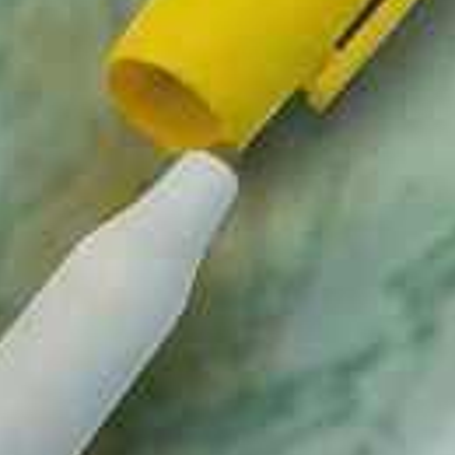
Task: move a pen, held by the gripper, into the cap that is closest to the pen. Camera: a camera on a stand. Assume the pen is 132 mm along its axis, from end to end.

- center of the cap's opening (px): (168, 111)
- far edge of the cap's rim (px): (148, 136)
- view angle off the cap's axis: 63 degrees
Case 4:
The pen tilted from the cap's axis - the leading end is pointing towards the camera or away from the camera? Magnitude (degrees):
3 degrees towards
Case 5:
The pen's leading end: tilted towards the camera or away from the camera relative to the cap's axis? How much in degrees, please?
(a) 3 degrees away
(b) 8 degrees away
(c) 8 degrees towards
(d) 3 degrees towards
d
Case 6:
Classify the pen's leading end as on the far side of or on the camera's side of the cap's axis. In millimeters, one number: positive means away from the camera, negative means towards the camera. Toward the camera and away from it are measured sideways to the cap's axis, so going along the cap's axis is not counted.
-7
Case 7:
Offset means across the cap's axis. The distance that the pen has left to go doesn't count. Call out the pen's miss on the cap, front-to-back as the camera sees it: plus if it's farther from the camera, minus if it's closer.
-7 mm
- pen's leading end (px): (234, 143)
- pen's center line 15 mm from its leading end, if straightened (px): (106, 306)
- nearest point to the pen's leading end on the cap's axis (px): (148, 135)
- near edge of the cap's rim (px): (187, 86)
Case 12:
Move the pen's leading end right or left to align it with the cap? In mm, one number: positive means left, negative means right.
5
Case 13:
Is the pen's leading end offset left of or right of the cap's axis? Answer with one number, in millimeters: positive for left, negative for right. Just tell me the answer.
-5
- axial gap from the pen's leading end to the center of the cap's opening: 2 mm
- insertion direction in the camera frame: [0.56, -0.69, 0.46]
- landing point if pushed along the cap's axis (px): (253, 119)
